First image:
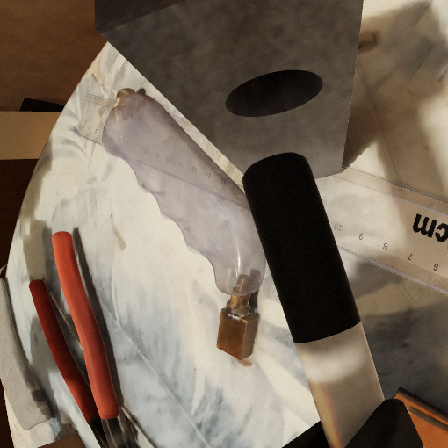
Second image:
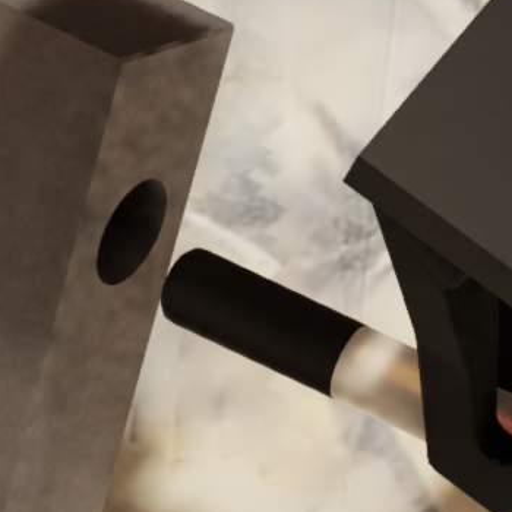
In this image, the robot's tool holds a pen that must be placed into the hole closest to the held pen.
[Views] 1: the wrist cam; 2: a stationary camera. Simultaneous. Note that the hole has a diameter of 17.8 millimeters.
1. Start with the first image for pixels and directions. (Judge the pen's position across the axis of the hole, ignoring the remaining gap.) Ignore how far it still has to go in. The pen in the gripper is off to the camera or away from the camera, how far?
Away from the camera, 2.3 mm.
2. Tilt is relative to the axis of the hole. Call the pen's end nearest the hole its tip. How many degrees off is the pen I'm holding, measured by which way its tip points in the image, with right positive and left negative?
-5°
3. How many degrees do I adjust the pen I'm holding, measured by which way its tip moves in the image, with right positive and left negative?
5°
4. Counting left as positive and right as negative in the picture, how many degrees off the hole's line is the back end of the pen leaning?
-5°
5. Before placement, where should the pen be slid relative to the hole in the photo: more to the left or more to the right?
It should be slid more to the right.
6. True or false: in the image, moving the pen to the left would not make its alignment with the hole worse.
False
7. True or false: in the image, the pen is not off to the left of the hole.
False
